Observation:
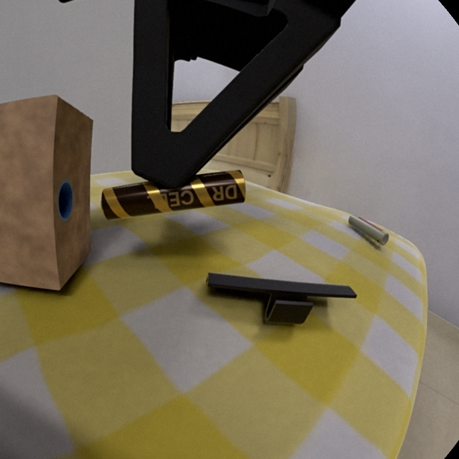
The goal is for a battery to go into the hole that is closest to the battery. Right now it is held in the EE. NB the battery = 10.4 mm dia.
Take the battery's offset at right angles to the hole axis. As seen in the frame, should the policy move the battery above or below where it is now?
Above
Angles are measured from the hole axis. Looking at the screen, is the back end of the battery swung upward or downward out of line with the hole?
upward
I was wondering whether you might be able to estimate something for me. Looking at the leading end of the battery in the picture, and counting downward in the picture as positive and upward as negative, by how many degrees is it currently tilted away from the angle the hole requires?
+11°
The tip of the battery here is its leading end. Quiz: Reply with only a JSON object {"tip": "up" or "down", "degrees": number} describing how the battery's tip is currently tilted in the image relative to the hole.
{"tip": "down", "degrees": 11}
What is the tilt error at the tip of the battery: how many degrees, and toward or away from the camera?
6° away from the camera
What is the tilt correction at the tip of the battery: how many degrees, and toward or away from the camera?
6° toward the camera
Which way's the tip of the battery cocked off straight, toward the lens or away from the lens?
Away
